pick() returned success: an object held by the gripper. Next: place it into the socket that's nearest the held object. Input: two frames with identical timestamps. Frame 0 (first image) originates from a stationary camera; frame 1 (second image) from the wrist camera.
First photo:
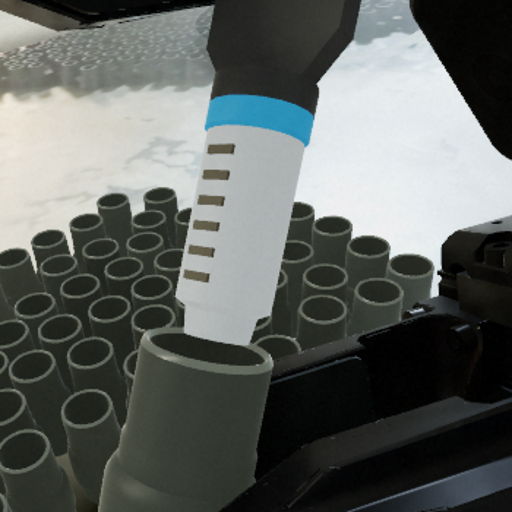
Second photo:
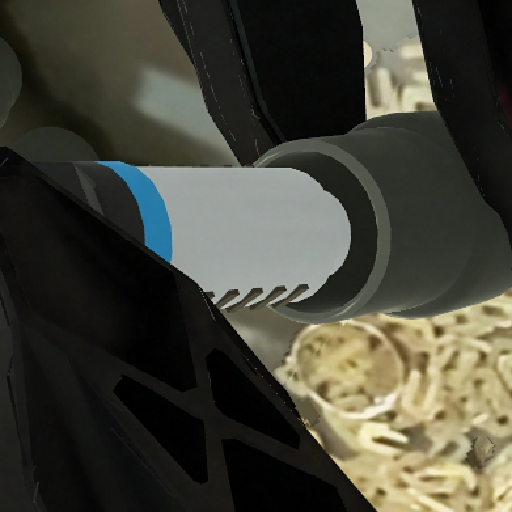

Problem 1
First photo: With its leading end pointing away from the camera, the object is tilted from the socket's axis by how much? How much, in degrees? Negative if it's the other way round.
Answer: -8

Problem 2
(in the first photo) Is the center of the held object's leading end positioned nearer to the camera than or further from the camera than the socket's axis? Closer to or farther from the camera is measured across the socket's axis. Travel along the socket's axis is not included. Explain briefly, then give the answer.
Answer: The first photo: leading end at (216, 338), socket at (207, 345)
The second photo: leading end at (314, 233), socket at (303, 232)
Let g be the gap along the axis, d the offset away from the first photo's camera, and s the offset to the right in the first photo
s ≈ 1.1 mm
In the first photo it looks 1.3 mm out along the axis: 0.97 g + 0.24 d = 1.3
In the second photo it looks -1.2 mm out along the axis: 0.54 g + 0.73 d - 0.43 s = -1.2
Solving: g = 1.9 mm, d = -2.4 mm
=> nearer

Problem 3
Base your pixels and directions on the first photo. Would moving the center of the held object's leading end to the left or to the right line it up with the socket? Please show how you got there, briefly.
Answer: Leading end at (216, 338), socket at (207, 345)
Gap along the axis ≈ 2.0 mm
Pushed straight in, it lands at (213, 350)
Its miss has a component of 7.0 px to the right
Scale that way ≈ 6.51 px/mm
Offset = 7.0 / 6.51 = 1.1 mm
=> left

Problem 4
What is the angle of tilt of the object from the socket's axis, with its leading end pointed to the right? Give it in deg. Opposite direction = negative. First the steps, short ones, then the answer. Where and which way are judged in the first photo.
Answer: Leading end at (216, 338)
30 mm back along its center line: (255, 140)
If it were straight, that would be at (254, 134)
The difference has a component of 2.3 px to the right
At about 6.97 px/mm, that's 2.3 / 6.97 = 0.3 mm
Its tail end leans asin(0.3 / 30) = 1° that way, so its leading end points to the left
=> -1
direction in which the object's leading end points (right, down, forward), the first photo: [-0.19, 0.98, 0.08]
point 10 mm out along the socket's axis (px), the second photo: (254, 241)
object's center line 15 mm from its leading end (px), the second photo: (223, 237)
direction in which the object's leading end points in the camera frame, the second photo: [0.72, 0.03, 0.69]
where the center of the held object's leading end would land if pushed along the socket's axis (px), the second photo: (324, 232)

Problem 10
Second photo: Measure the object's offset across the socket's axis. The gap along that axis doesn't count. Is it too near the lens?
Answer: Yes
